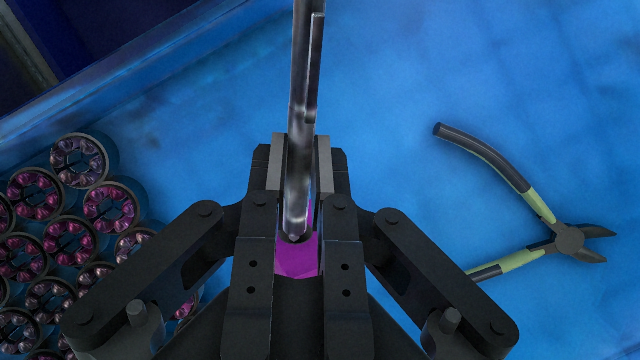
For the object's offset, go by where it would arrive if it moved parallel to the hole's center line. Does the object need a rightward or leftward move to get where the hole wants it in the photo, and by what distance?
Rightward, 1.0 mm

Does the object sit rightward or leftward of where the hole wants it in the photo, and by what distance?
Leftward, 1.0 mm

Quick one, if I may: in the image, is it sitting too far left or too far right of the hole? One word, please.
left

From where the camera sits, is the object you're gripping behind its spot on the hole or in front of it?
In front

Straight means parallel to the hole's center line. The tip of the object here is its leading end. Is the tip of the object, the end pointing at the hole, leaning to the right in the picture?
No

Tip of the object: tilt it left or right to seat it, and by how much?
Right by 3°

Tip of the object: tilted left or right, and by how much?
Left by 3°

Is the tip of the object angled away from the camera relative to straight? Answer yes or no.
yes
